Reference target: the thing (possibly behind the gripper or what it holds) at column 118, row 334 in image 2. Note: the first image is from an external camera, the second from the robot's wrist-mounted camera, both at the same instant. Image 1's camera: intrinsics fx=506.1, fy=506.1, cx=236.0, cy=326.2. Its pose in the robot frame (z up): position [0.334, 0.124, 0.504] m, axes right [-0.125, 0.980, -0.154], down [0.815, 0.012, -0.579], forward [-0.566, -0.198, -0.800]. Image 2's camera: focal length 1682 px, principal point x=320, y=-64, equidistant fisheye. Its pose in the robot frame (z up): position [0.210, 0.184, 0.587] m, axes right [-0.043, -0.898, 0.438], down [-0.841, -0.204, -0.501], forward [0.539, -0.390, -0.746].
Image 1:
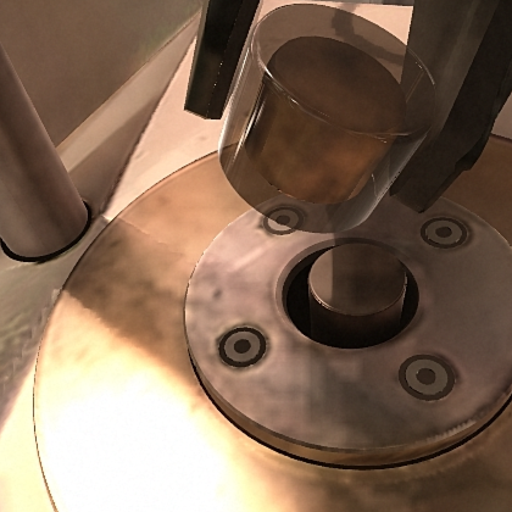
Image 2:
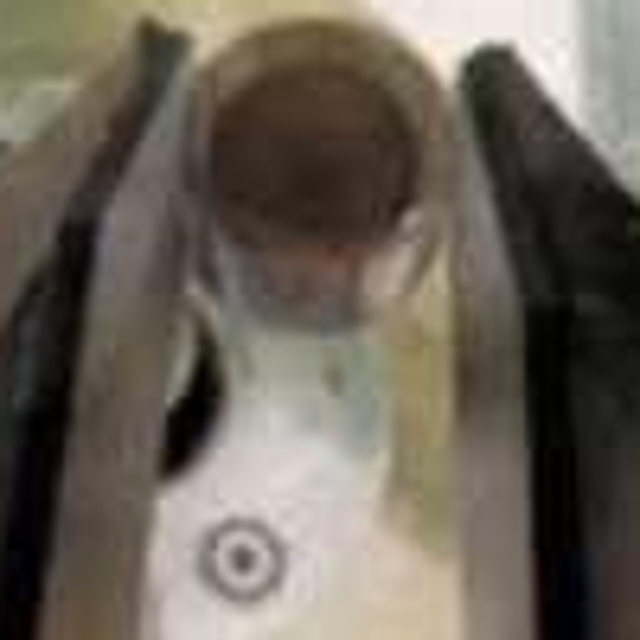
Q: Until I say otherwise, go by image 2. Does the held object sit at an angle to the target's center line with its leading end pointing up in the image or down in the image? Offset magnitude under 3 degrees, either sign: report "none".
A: none
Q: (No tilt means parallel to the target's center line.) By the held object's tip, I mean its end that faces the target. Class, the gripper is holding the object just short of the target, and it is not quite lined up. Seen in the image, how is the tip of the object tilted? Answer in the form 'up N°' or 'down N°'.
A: down 2°
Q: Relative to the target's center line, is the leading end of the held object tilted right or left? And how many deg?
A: Right, 25 degrees
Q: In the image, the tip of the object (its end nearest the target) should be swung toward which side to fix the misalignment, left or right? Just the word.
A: left
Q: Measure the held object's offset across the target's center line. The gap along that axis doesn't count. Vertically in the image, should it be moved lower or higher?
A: Lower
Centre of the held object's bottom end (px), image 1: x=299, y=168
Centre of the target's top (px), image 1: x=356, y=276
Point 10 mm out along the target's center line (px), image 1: x=358, y=238
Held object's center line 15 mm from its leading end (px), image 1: x=344, y=77
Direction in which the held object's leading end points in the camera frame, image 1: [-0.26, 0.47, 0.84]
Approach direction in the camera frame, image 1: [0.15, 0.58, 0.80]
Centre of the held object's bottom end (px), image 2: x=311, y=218
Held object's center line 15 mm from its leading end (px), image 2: x=314, y=141
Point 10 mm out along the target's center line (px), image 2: x=152, y=304
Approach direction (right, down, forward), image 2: [-0.44, 0.50, 0.75]
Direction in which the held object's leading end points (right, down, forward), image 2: [-0.02, 0.59, 0.81]
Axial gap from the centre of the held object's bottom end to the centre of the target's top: 28 mm
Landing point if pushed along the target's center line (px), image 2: x=198, y=313
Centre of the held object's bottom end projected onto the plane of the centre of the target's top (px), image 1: x=307, y=290
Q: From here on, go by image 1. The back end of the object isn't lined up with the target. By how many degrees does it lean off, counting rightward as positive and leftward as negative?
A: +25°
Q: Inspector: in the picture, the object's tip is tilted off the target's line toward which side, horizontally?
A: Left
